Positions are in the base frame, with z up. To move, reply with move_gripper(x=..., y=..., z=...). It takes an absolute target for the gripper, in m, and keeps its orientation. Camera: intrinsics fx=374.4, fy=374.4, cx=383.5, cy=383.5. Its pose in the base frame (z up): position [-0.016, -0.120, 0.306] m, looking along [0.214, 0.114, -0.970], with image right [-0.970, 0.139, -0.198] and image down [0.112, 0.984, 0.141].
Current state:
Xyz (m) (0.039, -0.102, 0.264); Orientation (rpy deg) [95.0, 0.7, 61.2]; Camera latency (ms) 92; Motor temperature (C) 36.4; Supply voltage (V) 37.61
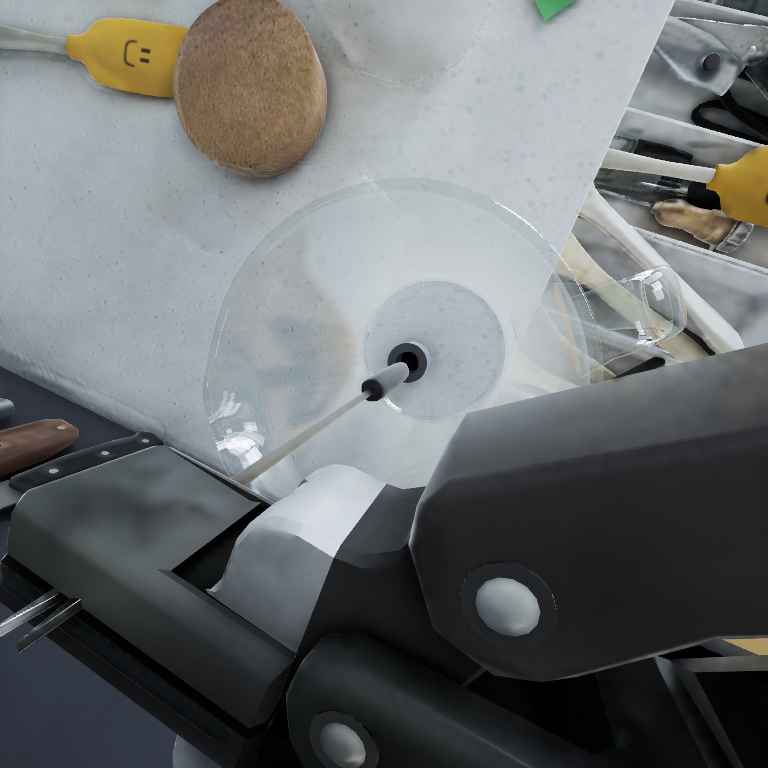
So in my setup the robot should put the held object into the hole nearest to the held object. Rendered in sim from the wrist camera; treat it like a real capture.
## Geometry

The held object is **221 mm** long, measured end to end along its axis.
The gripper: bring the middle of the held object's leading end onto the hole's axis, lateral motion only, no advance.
move_gripper(x=0.038, y=-0.105, z=0.264)
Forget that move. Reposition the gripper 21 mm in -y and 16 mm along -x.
move_gripper(x=0.023, y=-0.123, z=0.264)
